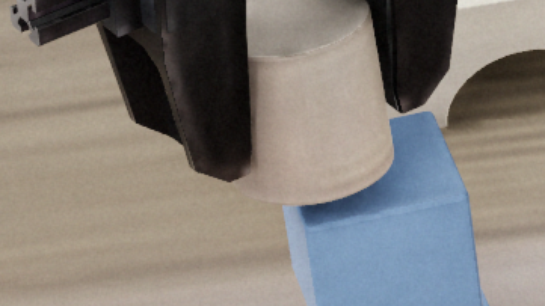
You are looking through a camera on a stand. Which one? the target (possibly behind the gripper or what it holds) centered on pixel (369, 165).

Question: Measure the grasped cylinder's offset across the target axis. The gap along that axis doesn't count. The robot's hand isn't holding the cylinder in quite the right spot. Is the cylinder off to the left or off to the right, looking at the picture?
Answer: It's off to the left.

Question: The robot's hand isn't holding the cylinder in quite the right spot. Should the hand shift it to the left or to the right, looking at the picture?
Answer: It should shift it to the right.

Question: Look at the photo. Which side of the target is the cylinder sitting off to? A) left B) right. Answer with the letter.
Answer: A

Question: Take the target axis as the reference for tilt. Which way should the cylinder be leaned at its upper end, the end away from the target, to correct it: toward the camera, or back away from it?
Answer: Toward the camera

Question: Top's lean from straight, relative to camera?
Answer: 8° away from the camera.

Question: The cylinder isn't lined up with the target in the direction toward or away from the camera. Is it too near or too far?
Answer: Too near

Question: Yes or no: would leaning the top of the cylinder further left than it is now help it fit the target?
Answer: no

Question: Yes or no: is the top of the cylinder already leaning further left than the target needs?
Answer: yes
